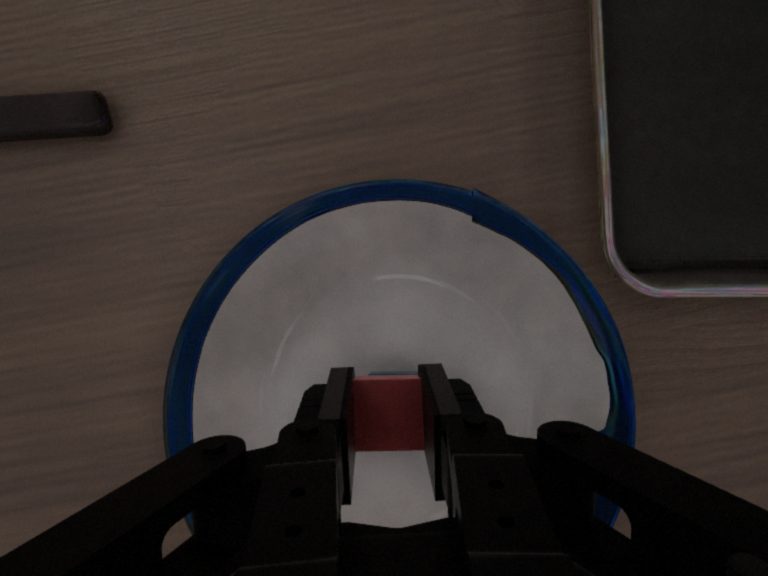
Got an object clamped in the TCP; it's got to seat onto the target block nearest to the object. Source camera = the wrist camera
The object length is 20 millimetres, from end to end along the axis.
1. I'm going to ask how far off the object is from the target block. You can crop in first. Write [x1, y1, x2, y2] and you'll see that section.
[310, 320, 480, 490]
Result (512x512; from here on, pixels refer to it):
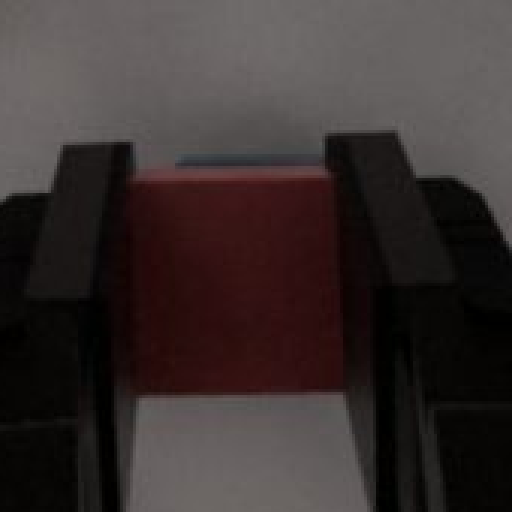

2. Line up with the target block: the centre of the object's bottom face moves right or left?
right

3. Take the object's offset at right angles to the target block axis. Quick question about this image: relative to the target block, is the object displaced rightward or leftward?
It's displaced leftward.

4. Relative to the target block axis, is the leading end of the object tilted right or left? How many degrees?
1° left

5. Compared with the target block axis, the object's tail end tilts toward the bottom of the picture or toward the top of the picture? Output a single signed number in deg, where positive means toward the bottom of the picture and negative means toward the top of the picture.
0

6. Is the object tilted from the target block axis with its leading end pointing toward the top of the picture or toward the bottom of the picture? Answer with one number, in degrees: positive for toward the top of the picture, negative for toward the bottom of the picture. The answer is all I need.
0
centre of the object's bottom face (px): (233, 259)
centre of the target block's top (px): (267, 258)
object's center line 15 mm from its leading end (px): (234, 278)
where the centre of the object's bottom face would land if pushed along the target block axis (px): (233, 257)
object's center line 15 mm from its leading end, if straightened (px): (232, 278)
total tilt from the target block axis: 1°
